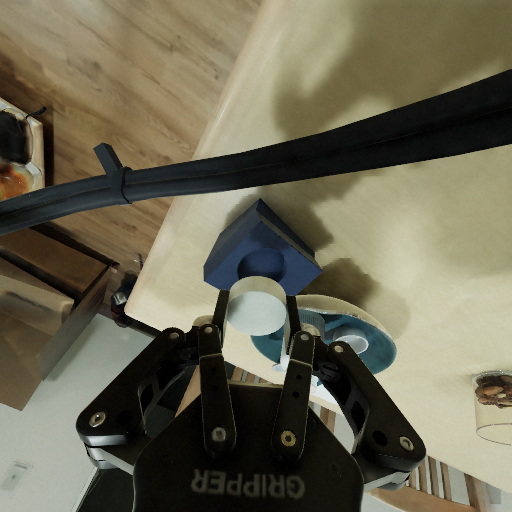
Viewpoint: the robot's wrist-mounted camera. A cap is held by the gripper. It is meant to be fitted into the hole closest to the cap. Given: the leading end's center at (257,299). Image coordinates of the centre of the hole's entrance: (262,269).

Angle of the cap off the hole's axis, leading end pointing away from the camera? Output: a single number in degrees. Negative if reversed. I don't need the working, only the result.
3.7
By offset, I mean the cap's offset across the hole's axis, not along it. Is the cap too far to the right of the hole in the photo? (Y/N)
N
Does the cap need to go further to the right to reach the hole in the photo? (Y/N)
Y
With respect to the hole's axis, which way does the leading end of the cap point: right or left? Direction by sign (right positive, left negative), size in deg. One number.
12.3
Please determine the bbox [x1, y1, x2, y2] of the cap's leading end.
[228, 275, 285, 319]
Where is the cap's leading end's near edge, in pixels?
(249,276)
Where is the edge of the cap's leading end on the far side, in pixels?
(263,319)
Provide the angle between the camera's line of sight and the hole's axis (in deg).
38.0 degrees
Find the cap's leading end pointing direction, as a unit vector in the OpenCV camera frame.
[0.04, -0.54, 0.84]
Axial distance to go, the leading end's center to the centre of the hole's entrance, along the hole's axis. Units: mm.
35.7 mm
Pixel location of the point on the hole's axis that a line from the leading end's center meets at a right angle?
(272,297)
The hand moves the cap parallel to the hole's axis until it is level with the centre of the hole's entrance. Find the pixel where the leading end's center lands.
(249,271)
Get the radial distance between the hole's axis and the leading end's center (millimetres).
11.8 mm
